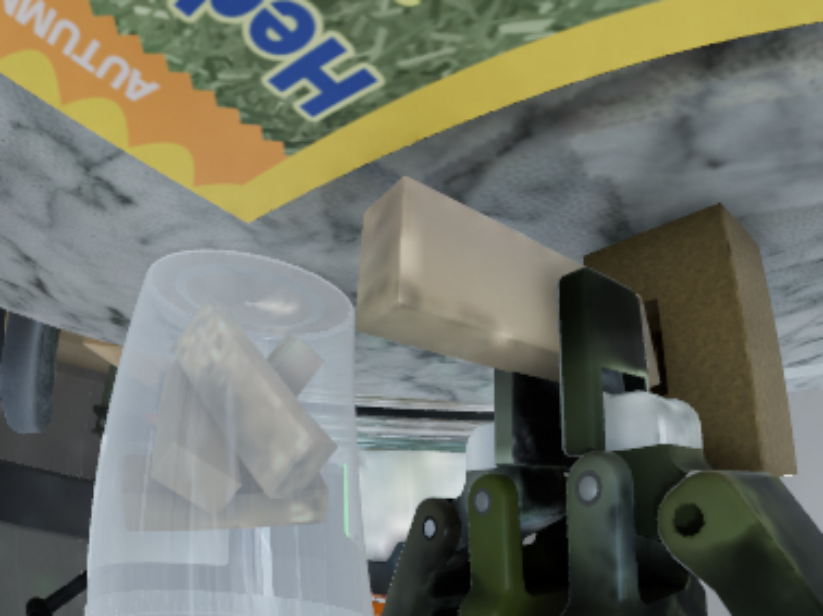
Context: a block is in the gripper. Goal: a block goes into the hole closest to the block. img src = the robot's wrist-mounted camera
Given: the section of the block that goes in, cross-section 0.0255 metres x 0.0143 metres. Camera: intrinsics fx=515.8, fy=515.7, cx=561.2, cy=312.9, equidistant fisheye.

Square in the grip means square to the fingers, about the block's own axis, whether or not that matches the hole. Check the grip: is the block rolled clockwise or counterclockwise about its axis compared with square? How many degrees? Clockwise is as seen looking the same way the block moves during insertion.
Counterclockwise, 6°
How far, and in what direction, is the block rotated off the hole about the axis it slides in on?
7 degrees counterclockwise
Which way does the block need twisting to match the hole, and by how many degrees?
Clockwise, 7°
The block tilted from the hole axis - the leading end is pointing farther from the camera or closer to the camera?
Closer
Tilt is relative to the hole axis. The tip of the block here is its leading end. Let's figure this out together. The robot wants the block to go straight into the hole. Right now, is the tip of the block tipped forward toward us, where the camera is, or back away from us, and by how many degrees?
Forward toward us, 2 degrees.
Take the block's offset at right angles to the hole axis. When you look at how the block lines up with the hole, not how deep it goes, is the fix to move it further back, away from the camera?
No
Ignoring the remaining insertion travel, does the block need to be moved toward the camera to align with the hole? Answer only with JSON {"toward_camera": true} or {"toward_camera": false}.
{"toward_camera": true}
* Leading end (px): [629, 347]
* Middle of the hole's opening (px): [637, 350]
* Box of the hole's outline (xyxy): [609, 296, 668, 405]
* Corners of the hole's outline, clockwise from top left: [609, 311], [657, 296], [668, 394], [616, 405]
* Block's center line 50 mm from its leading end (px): [488, 293]
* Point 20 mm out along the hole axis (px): [593, 334]
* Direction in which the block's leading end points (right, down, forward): [0.65, 0.26, 0.72]
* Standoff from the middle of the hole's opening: 0.15 cm
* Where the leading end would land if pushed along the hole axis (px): [632, 348]
